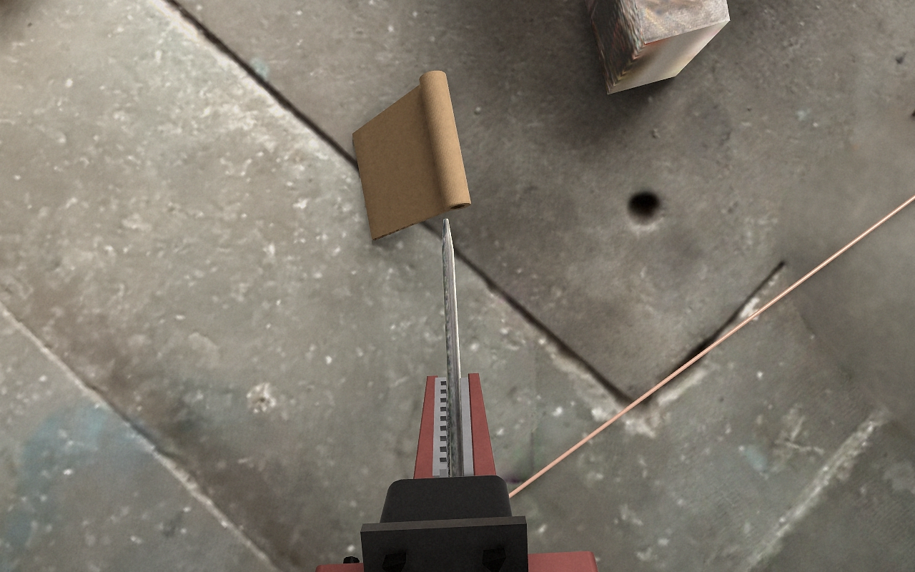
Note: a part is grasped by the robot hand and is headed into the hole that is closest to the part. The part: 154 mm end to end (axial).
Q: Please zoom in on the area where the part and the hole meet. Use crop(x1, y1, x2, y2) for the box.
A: crop(390, 170, 490, 270)
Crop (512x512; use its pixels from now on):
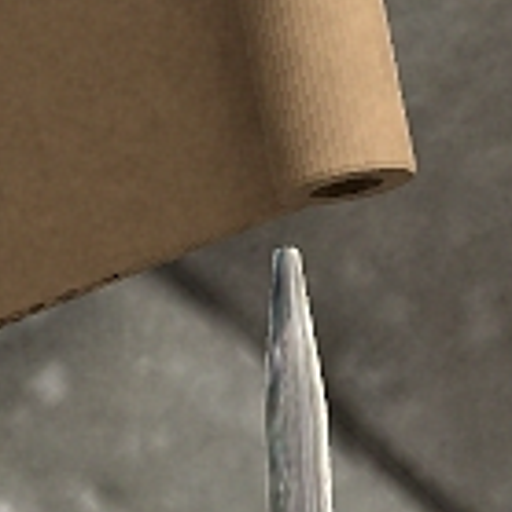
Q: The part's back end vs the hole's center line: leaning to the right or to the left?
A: Left
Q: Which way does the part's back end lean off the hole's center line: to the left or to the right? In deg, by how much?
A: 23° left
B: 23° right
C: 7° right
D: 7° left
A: D
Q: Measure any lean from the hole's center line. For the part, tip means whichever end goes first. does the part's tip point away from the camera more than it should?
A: yes
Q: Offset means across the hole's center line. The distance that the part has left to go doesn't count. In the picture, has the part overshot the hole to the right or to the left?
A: It has overshot to the left.
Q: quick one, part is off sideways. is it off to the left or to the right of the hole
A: to the left
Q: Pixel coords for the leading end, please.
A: (286, 252)
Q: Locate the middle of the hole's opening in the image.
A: (347, 187)
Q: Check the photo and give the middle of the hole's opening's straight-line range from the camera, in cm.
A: 20.8 cm
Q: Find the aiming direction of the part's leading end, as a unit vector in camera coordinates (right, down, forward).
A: [-0.05, -0.96, 0.28]
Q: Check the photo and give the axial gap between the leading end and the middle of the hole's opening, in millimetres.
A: 4 mm
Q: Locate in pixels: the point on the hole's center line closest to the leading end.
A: (356, 238)
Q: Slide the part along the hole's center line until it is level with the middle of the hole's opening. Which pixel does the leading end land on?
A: (276, 201)
